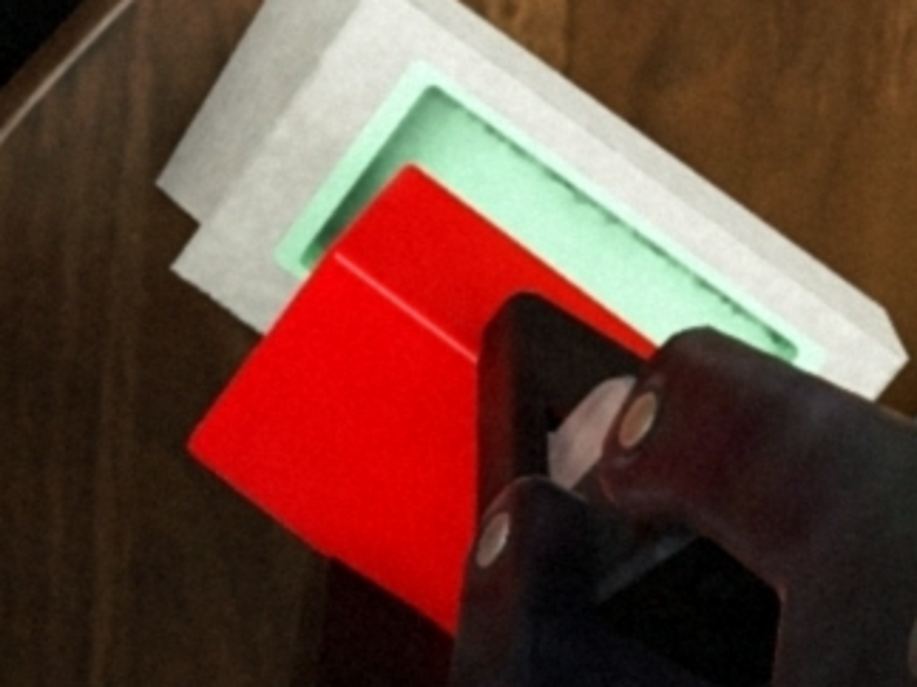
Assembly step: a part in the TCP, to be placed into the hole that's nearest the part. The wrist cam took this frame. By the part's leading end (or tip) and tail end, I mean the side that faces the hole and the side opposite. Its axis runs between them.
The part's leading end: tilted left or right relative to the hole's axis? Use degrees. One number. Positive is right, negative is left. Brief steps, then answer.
Leading end at [551, 411]
10 mm back along its center line: [533, 449]
If it were straight, that would be at [549, 442]
The difference has a component of 14.6 px left
At about 9.35 px/mm, that's 14.6 / 9.35 = 1.6 mm
Its tail end leans asin(1.6 / 10) = 9° that way, so its leading end points right
Answer: 9
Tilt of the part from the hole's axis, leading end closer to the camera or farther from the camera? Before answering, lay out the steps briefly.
Leading end at [551, 411]
10 mm back along its center line: [533, 449]
If it were straight, that would be at [549, 442]
The difference has a component of 9.8 px farther from the camera
At about 8.86 px/mm, that's 9.8 / 8.86 = 1.1 mm
Its tail end leans asin(1.1 / 10) = 6° that way, so its leading end points closer to the camera
Answer: Closer
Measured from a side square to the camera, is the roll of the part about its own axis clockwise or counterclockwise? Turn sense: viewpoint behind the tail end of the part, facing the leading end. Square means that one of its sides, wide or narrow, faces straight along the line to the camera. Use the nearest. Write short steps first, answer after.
Across its leading end, its midline runs from [339, 251] to [767, 573]
Square to the camera, that would run from [315, 294] to [796, 532]
So it's rolled about 12° clockwise
Answer: Clockwise
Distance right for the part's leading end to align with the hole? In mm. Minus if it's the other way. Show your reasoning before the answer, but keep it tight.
Leading end at [551, 411], hole at [546, 305]
Gap along the axis ≈ 43.1 mm
Pushed straight in, it lands at [561, 304]
Its miss has a component of 14.3 px right
Scale that way ≈ 7.48 px/mm
Offset = 14.3 / 7.48 = 1.9 mm
Answer: -1.9
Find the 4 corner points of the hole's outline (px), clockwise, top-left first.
[429, 79], [802, 349], [661, 524], [296, 261]
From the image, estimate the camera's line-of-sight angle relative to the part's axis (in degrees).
27°
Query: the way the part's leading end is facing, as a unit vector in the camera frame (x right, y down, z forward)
[0.27, -0.26, 0.93]
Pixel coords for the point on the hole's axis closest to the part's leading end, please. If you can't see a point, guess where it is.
[534, 412]
